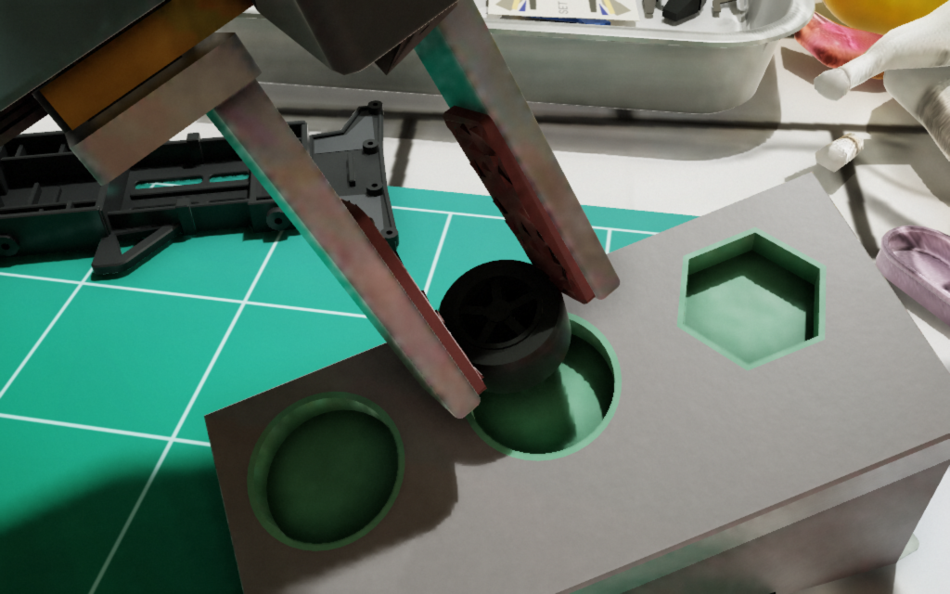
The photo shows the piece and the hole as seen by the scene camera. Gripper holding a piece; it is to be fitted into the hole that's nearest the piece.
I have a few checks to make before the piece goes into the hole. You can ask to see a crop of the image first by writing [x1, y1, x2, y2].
[360, 160, 750, 550]
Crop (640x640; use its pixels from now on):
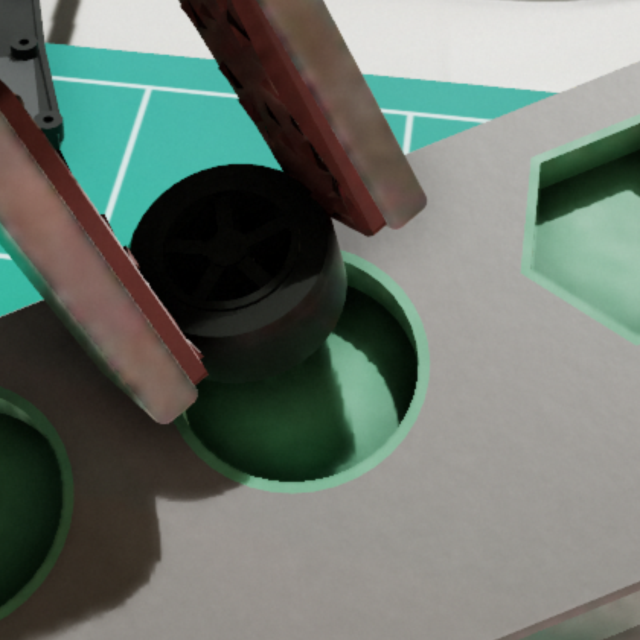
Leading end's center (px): (246, 295)
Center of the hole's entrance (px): (294, 363)
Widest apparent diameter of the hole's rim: 245 px
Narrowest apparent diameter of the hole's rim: 226 px
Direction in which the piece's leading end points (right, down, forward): [0.23, 0.53, 0.81]
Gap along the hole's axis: 3 mm
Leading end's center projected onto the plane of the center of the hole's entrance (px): (249, 305)

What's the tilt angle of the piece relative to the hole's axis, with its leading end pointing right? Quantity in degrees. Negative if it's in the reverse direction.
2.1

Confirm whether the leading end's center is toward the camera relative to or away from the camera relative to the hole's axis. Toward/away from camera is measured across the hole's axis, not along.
Away

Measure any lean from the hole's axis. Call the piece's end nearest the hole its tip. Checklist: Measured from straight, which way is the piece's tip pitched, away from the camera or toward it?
The tip is pitched 6.5° toward the camera.

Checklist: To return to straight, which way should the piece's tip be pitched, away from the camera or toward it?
The tip should be pitched 6.5° away from the camera.

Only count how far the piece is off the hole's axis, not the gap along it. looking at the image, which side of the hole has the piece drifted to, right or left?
left
